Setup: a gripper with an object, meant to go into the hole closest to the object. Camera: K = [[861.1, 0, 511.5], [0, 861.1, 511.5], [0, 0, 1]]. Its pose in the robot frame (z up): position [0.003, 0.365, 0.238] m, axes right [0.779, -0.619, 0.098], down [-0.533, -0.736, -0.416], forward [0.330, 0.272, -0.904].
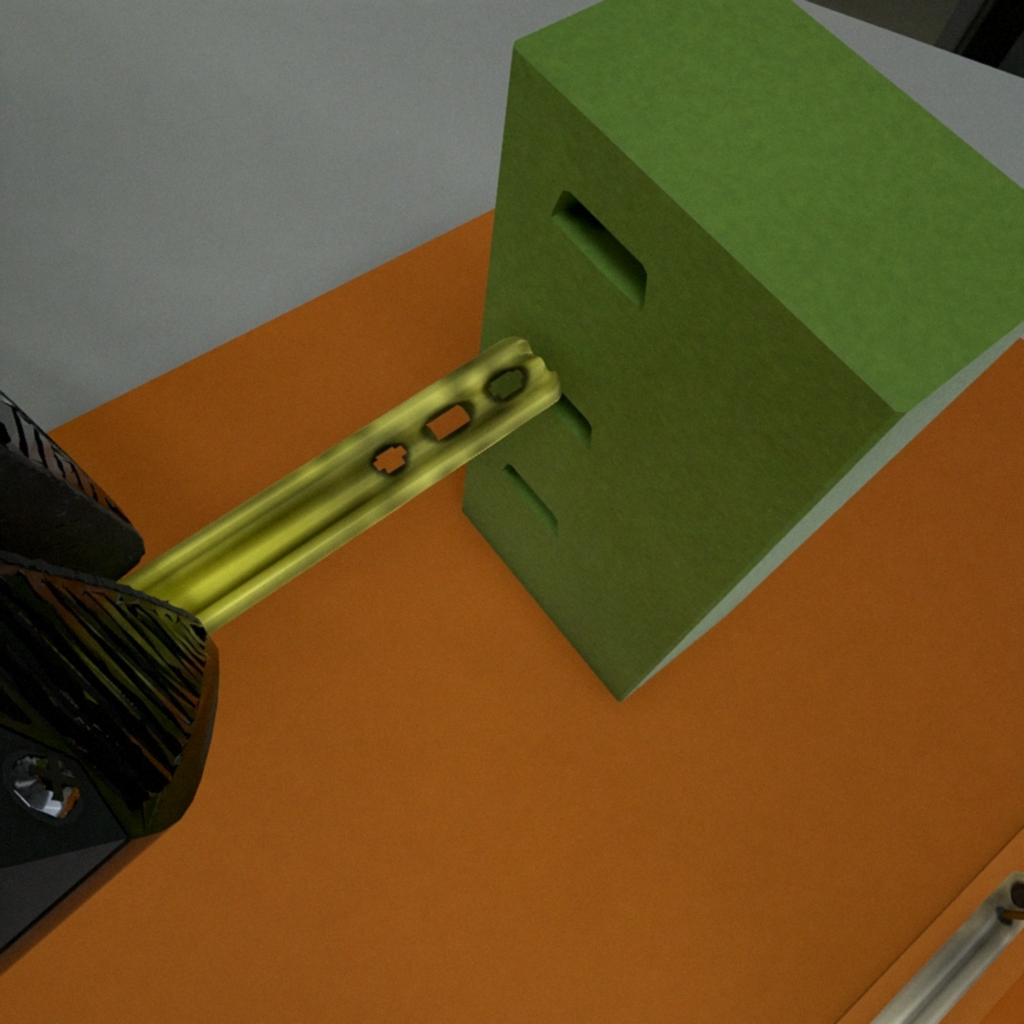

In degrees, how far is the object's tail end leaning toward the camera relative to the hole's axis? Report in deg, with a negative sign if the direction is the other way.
-2
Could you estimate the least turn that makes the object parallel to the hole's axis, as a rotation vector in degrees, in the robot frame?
[0, 2, 0]
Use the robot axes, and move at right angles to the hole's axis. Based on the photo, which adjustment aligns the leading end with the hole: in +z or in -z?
-z
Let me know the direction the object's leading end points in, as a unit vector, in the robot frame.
[1.00, 0.00, 0.04]
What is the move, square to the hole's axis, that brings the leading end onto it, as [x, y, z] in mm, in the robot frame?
[0.0, -3.2, -10.4]
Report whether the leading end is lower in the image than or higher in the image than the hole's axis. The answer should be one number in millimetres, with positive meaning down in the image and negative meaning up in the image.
-7
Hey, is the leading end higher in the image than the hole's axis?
Yes
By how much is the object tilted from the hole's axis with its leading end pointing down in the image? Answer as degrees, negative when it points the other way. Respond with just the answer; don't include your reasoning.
-1
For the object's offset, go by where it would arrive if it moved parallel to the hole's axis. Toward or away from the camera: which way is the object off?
Toward the camera
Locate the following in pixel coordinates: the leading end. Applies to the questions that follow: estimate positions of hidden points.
(541, 359)
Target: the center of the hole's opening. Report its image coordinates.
(557, 401)
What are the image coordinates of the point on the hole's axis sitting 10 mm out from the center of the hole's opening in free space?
(510, 431)
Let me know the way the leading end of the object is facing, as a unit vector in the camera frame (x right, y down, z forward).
[0.78, -0.55, 0.30]
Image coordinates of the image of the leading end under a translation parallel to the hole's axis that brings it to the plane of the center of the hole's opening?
(554, 351)
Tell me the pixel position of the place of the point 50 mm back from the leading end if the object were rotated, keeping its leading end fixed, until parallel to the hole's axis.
(258, 535)
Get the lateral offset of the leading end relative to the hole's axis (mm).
11 mm
